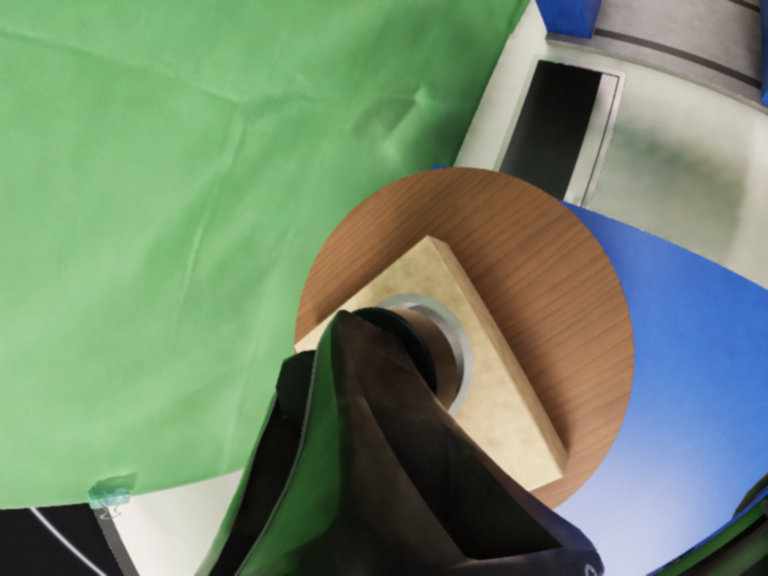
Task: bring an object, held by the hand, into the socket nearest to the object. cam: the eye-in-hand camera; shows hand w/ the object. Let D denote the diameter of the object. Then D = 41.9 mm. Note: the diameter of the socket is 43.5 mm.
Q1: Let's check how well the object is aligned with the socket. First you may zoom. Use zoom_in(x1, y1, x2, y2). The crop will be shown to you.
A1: zoom_in(240, 190, 530, 480)
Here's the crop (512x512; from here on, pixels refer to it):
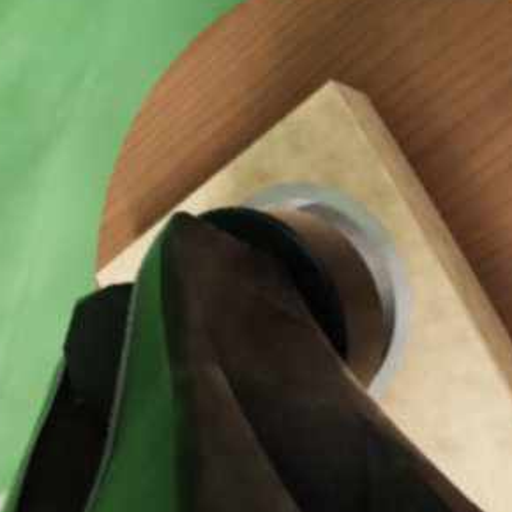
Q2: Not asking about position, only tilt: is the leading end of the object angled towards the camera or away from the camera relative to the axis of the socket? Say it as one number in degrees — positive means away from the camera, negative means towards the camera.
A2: 0
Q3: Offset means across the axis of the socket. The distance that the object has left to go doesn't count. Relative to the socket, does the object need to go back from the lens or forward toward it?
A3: Back from the lens, 3.0 mm.
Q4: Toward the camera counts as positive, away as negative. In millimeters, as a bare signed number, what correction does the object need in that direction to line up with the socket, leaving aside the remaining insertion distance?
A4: -3.0
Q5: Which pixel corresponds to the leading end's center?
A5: (280, 322)
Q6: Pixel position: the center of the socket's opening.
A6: (294, 307)
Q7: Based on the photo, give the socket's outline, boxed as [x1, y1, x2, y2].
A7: [209, 199, 395, 411]
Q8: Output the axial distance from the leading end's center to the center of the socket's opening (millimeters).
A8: 11.0
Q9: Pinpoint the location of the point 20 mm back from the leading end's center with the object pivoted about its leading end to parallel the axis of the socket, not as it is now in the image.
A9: (213, 336)
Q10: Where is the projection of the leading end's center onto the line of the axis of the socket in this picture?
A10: (264, 313)
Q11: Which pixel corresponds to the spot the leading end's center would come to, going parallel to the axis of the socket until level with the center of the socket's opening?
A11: (309, 315)
